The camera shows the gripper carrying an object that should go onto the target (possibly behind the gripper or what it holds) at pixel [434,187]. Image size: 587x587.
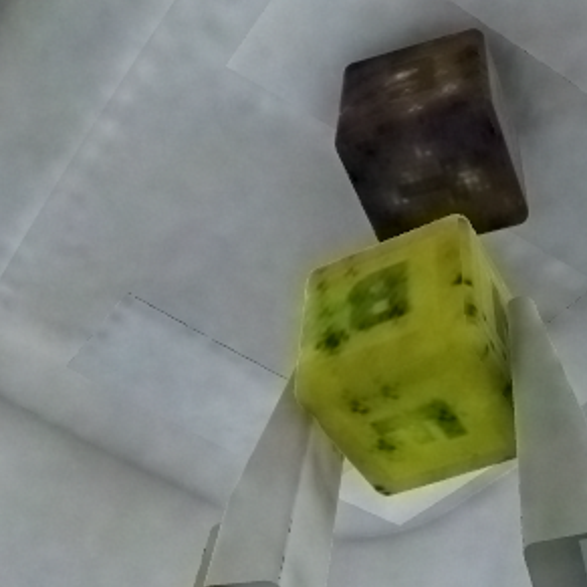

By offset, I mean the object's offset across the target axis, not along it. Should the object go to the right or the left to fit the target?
It should go to the right.
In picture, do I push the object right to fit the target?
Yes
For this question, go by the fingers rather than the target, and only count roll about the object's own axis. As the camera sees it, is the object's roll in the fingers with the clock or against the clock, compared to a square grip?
against the clock
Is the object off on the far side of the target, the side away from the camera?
Yes
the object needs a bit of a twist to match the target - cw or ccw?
cw
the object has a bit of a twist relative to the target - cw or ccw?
ccw
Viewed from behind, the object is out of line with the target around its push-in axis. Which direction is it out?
Counterclockwise
